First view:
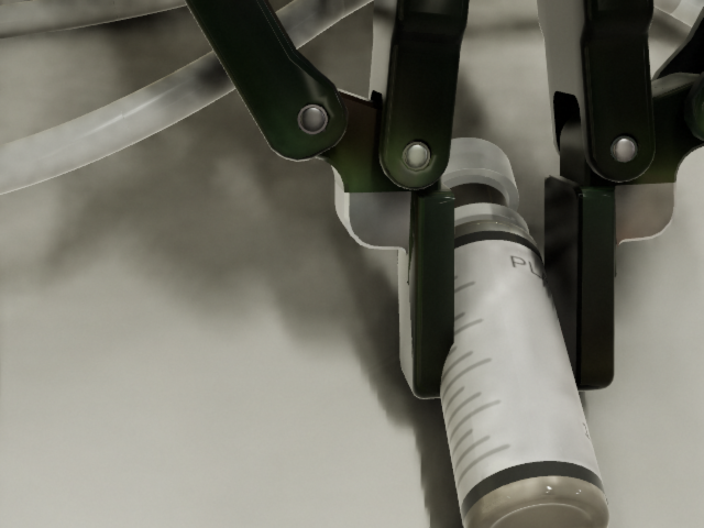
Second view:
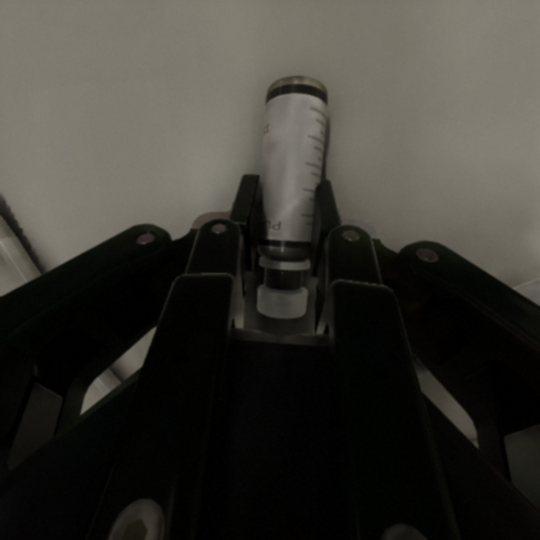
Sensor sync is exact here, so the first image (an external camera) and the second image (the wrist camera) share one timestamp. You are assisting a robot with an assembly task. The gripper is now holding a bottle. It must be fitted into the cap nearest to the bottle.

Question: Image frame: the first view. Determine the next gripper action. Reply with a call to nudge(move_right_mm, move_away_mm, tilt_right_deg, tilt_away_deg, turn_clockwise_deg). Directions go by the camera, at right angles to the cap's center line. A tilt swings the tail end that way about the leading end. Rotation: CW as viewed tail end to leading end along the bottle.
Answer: nudge(-0.1, -0.1, 0, 0, 0)
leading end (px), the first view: (467, 211)
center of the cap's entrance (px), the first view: (466, 207)
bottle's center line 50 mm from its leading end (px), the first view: (510, 405)
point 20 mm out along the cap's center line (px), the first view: (481, 278)
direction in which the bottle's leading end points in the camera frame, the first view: [-0.09, -0.72, 0.69]
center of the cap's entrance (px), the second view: (282, 288)
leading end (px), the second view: (282, 286)
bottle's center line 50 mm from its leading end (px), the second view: (291, 166)
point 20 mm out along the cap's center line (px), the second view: (286, 243)
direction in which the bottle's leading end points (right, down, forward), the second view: [-0.06, 0.98, 0.17]
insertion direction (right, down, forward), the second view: [-0.07, 0.98, 0.16]
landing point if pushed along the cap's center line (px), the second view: (282, 288)
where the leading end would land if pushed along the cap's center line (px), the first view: (466, 207)
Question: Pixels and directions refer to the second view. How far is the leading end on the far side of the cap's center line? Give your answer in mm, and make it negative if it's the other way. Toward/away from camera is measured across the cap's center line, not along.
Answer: 0.0
